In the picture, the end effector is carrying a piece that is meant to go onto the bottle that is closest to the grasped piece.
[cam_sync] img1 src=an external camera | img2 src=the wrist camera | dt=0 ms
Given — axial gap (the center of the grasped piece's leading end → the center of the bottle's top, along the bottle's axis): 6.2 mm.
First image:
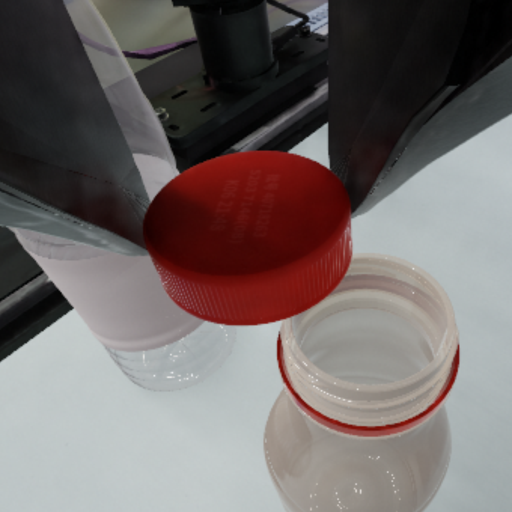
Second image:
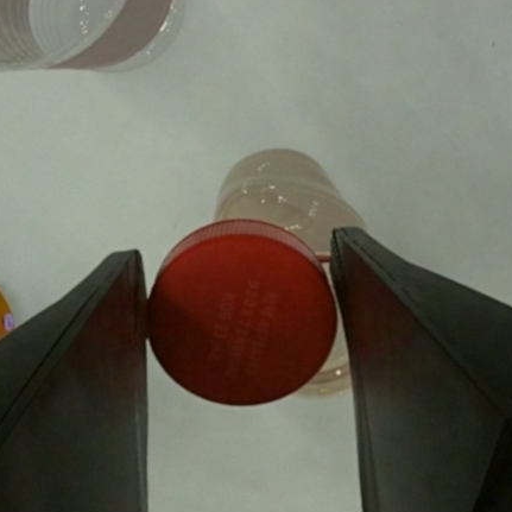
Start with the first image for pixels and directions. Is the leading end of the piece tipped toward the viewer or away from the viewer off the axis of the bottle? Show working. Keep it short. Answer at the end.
If it were straight, the piece would be seen about 45° from end-on
It's seen about 49° from end-on
Its rear end leans 49 - 45 = 4° away from the viewer, so its leading end points toward the viewer
Answer: toward

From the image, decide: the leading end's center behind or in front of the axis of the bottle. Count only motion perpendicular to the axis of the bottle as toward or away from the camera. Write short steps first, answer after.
The first image: leading end at [256, 250], bottle at [368, 314]
The second image: leading end at [241, 306], bottle at [323, 349]
Let g be the gap along the axis, d the offset away from the first image's camera, and s the offset to the right in the first image
s ≈ -21.6 mm
In the first image it looks 11.7 mm out along the axis: 0.58 g + 0.79 d + 0.17 s = 11.7
In the second image it looks -13.9 mm out along the axis: 0.58 g - 0.76 d + 0.29 s = -13.9
Solving: g = 6.3 mm, d = 14.8 mm
Answer: behind

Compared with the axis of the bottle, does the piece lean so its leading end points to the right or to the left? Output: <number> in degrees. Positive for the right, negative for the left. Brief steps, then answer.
Leading end at [256, 250]
10 mm back along its center line: [247, 211]
If it were straight, that would be at [248, 214]
The difference has a component of 0.1 px to the left
At about 5.23 px/mm, that's 0.1 / 5.23 = 0.0 mm
Its rear end leans asin(0.0 / 10) = 0° that way
Answer: 0

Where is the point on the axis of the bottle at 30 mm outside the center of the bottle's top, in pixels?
[376, 195]

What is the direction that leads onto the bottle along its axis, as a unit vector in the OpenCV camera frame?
[0.05, 0.59, 0.81]

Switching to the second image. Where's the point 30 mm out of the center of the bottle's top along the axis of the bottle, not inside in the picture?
[345, 430]

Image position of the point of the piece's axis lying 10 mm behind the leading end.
[241, 326]

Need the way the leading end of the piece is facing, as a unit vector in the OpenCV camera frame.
[-0.07, -0.32, 0.95]

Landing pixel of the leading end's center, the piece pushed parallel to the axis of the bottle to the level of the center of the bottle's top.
[241, 293]

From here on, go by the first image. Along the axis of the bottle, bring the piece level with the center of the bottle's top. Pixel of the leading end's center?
[261, 270]

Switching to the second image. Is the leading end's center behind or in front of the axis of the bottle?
in front

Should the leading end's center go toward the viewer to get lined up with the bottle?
no
